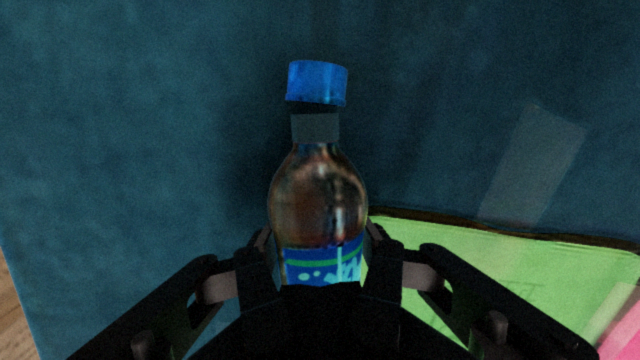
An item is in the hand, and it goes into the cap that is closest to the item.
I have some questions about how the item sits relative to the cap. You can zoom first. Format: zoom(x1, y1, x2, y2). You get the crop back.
zoom(220, 70, 390, 240)
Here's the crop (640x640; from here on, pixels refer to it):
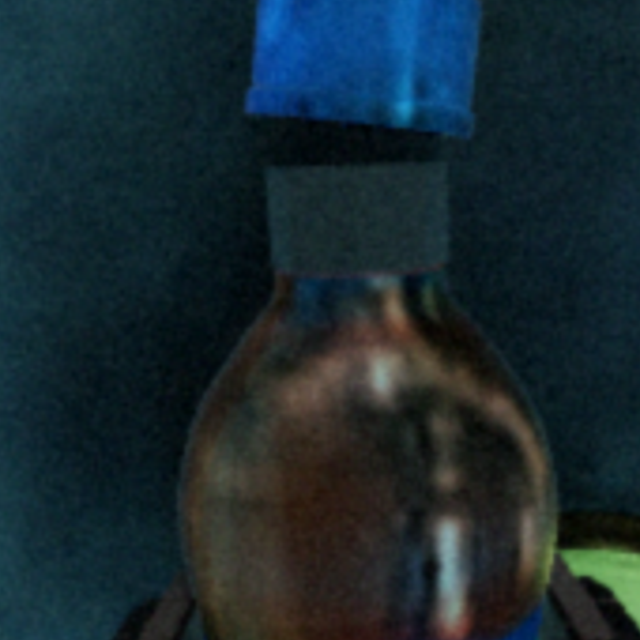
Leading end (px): (356, 164)
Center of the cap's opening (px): (359, 125)
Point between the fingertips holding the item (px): (371, 614)
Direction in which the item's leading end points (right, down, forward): [-0.03, -0.95, -0.30]
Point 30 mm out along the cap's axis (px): (341, 335)
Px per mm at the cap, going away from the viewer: 0.2
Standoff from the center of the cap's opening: 5.3 mm
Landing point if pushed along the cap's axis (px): (360, 125)
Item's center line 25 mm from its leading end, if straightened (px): (341, 336)
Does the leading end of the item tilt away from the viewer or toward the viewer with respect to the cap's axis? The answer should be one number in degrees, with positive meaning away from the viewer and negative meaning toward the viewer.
1
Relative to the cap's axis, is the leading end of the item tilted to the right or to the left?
Left
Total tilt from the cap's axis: 8°
